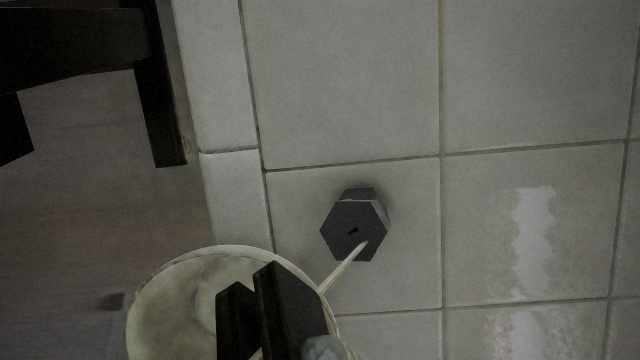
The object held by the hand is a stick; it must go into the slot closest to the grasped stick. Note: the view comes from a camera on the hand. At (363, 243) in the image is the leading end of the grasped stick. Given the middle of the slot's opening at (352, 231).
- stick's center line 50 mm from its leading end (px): (344, 264)
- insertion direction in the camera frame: [0.18, 0.02, 0.98]
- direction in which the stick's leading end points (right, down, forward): [0.25, -0.05, 0.97]

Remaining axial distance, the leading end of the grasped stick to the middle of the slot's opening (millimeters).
Can't tell exactly from nearly end-on: probably 0 to 18 mm. A look from the side would settle it.
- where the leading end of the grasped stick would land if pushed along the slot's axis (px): (364, 242)
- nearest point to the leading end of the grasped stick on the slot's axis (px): (351, 232)

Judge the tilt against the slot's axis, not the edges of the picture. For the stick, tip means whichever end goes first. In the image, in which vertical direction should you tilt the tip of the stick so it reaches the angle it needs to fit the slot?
Down

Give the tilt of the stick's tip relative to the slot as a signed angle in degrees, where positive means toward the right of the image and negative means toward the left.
+4°

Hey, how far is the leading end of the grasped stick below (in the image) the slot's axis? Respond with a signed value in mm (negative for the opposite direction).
5.8

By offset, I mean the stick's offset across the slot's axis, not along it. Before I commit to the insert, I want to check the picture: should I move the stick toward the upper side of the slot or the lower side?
Move it toward the upper side in the picture.
